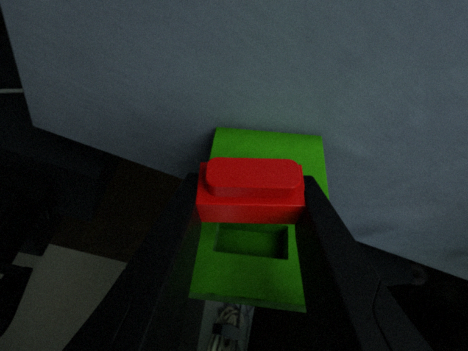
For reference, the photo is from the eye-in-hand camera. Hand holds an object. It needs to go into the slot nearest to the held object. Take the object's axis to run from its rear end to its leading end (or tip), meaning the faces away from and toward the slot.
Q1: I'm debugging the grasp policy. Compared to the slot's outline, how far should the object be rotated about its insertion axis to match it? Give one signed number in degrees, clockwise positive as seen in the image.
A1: 5°

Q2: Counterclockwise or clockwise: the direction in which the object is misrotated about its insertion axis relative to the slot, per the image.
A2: counterclockwise

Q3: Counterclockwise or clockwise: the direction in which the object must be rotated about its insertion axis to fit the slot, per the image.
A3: clockwise

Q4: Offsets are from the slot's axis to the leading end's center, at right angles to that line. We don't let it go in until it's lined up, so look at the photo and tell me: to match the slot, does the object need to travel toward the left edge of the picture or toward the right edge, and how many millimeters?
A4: Toward the right edge, 4 mm

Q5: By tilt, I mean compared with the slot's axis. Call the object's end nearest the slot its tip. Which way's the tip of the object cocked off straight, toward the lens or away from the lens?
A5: Away

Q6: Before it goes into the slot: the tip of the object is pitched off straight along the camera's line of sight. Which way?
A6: Away from the lens
